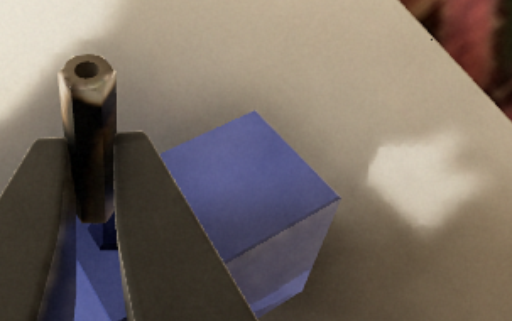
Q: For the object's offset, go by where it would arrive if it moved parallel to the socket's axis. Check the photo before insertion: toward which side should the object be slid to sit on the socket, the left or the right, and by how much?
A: The right, 2.9 mm

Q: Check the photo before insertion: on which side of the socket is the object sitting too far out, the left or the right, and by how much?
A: The left, 2.9 mm

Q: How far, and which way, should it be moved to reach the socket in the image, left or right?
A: 2.9 mm right

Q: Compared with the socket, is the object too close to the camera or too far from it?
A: Too close

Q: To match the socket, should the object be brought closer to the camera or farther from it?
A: Farther

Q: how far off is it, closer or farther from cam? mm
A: closer, 2.0 mm
